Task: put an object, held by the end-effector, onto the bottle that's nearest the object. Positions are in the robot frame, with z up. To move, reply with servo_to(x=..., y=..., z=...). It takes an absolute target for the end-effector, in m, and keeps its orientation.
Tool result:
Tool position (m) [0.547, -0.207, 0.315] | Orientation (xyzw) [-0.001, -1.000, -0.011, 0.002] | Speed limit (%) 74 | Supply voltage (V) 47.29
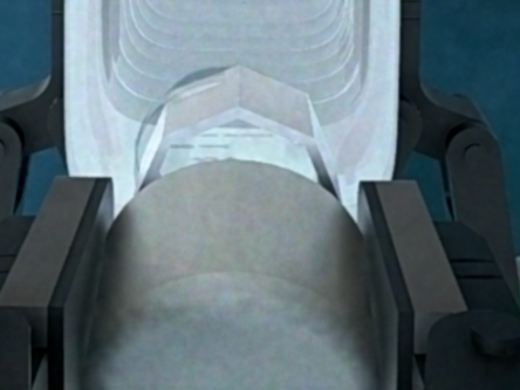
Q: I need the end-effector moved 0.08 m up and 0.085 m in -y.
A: servo_to(x=0.547, y=-0.292, z=0.395)
